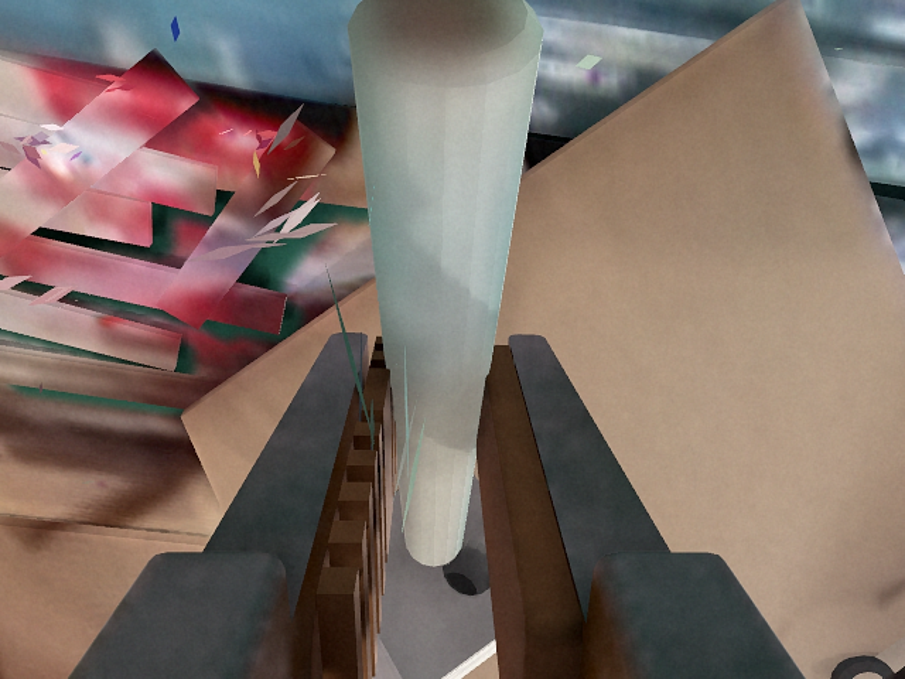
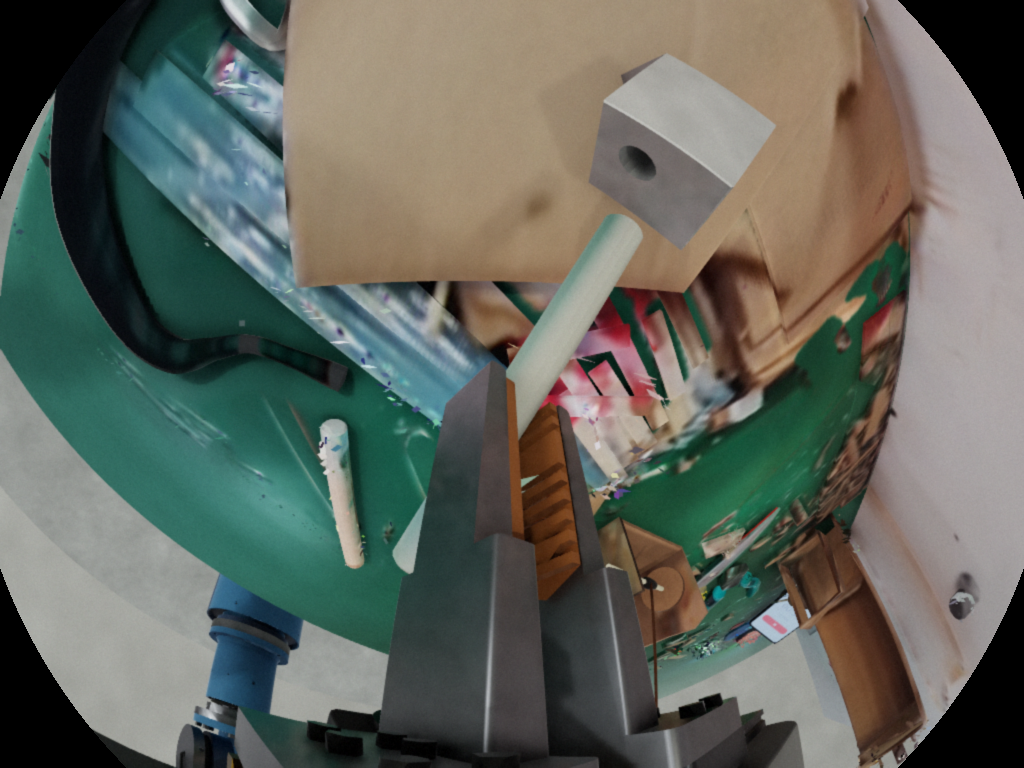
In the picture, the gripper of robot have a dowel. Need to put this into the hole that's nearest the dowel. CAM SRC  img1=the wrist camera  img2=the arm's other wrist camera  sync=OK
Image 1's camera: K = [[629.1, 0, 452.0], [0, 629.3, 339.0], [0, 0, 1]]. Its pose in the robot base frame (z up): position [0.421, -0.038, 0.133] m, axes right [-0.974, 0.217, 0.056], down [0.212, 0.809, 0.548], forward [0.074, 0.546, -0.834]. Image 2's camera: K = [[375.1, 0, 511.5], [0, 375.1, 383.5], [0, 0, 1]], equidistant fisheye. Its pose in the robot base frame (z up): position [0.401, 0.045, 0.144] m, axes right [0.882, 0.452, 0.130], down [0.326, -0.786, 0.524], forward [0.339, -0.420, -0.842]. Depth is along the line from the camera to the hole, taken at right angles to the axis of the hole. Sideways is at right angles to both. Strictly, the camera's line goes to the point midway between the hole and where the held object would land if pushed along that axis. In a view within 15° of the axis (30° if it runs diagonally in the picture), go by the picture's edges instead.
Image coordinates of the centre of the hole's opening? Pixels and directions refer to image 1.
[469, 566]
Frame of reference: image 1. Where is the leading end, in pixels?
[434, 537]
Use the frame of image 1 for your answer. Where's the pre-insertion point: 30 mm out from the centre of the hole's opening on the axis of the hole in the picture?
[499, 507]
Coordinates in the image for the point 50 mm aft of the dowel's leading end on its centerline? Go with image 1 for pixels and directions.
[437, 414]
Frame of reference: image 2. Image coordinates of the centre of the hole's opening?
[637, 163]
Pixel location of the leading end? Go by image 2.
[625, 225]
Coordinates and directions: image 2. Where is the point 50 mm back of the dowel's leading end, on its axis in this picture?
[516, 399]
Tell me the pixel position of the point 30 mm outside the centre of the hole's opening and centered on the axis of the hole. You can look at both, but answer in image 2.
[565, 238]
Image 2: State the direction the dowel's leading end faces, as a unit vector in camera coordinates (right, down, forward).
[0.54, -0.84, 0.03]
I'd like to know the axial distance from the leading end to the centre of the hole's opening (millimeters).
15.0 mm
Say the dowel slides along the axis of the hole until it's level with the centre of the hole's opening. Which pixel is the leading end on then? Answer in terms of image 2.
[656, 191]
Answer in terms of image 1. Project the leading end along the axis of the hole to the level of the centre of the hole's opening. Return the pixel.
[425, 564]
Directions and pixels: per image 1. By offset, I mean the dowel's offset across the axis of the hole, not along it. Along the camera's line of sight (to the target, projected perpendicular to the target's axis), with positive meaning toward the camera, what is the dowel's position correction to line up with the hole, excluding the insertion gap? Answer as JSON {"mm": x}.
{"mm": -3.5}
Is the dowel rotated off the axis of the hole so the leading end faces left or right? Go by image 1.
Right
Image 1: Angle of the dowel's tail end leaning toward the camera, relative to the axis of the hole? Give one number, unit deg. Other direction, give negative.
6.6
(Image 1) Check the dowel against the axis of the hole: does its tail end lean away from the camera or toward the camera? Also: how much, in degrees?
Toward, 6.6°
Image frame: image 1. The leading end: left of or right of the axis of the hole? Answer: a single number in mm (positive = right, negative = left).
-8.4
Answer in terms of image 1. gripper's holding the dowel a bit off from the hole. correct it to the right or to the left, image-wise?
to the right
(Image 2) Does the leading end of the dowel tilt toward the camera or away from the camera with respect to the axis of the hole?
Away
